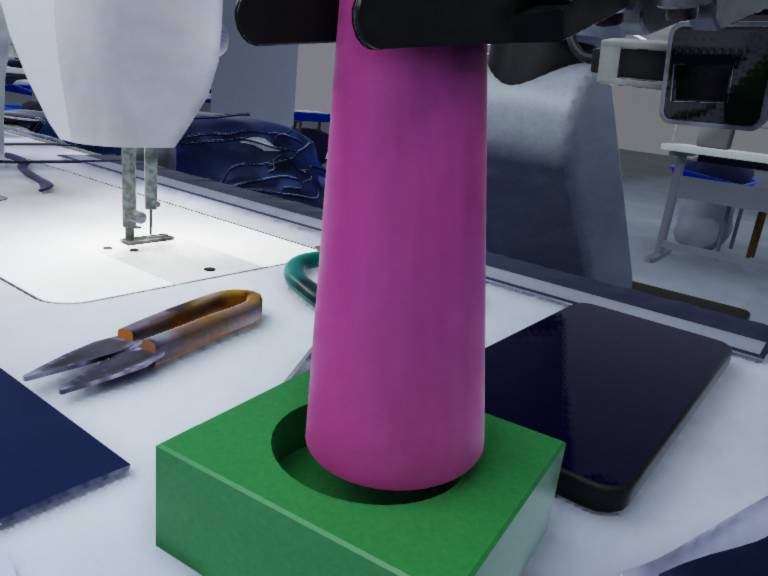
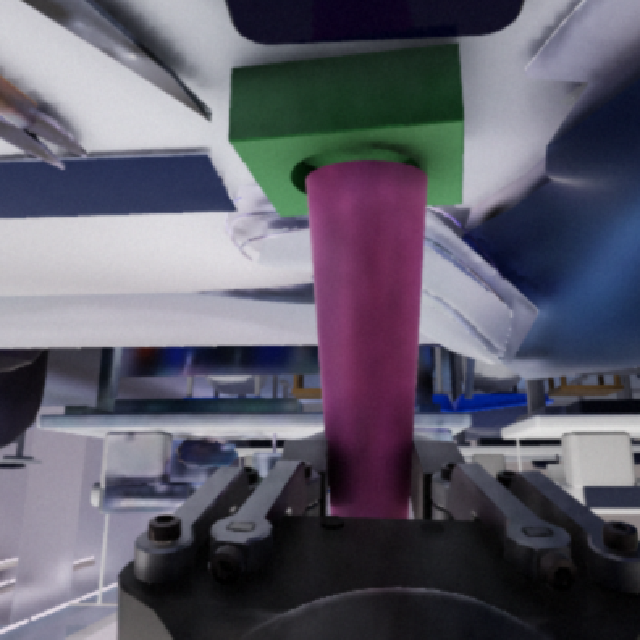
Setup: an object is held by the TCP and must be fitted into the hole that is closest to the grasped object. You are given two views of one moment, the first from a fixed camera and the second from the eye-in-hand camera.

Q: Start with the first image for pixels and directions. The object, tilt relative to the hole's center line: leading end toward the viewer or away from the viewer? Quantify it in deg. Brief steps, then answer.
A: Leading end at [394, 431]
50 mm back along its center line: [404, 213]
If it were straight, that would be at [422, 210]
The difference has a component of 3.3 px toward the viewer
At about 0.88 px/mm, that's 3.3 / 0.88 = 3.8 mm
Its tail end leans asin(3.8 / 50) = 4° that way, so its leading end points away from the viewer
So: Away, 4°
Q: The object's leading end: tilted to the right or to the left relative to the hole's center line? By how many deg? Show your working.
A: Leading end at [394, 431]
50 mm back along its center line: [404, 213]
If it were straight, that would be at [422, 210]
The difference has a component of 18.3 px to the left
At about 5.08 px/mm, that's 18.3 / 5.08 = 3.6 mm
Its tail end leans asin(3.6 / 50) = 4° that way, so its leading end points to the right
So: Right, 4°
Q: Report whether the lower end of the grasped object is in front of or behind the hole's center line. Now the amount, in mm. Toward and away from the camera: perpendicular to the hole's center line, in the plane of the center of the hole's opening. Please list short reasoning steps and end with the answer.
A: The first image: leading end at [394, 431], hole at [370, 442]
The second image: leading end at [366, 180], hole at [356, 177]
Let g be the gap along the axis, d the offset away from the first image's camera, and s the offset to the right in the first image
s ≈ 5.0 mm
In the first image it looks 3.0 mm out along the axis: 0.86 g + 0.51 d - 0.01 s = 3.0
In the second image it looks 1.0 mm out along the axis: 0.91 g - 0.34 d - 0.24 s = 1.0
Solving: g = 2.9 mm, d = 1.2 mm
So: Behind, 1.2 mm
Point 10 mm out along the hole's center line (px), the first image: [375, 402]
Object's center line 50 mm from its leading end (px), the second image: [367, 334]
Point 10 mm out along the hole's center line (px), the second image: [356, 205]
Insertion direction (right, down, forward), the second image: [0.00, -0.95, 0.32]
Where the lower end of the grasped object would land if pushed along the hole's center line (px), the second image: [366, 172]
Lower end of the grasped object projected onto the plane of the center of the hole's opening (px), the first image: [393, 443]
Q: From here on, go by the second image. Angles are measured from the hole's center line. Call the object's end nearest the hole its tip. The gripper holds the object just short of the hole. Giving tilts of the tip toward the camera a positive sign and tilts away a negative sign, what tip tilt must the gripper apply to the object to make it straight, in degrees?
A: -6°
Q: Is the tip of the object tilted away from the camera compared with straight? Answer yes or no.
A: no
